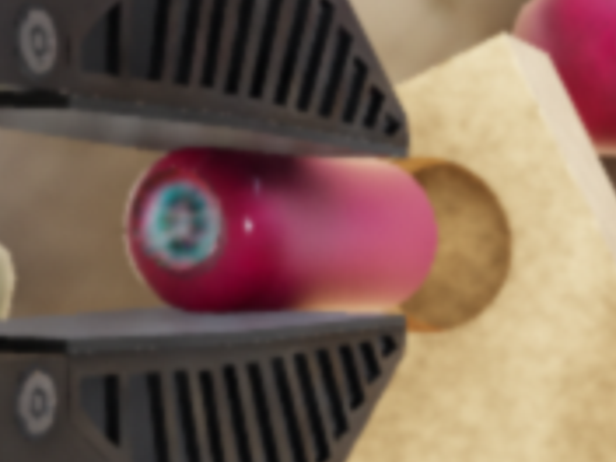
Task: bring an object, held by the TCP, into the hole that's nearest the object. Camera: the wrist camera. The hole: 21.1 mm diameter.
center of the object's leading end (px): (370, 235)
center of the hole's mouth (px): (424, 245)
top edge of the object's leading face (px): (371, 158)
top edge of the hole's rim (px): (426, 156)
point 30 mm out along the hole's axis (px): (346, 243)
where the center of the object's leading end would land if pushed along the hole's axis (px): (383, 235)
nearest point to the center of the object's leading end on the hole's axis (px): (412, 245)
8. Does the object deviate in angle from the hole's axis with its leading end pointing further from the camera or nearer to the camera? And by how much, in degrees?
13 degrees nearer
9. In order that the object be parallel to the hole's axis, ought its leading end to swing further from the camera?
yes
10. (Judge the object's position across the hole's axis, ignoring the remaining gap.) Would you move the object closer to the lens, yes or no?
Yes
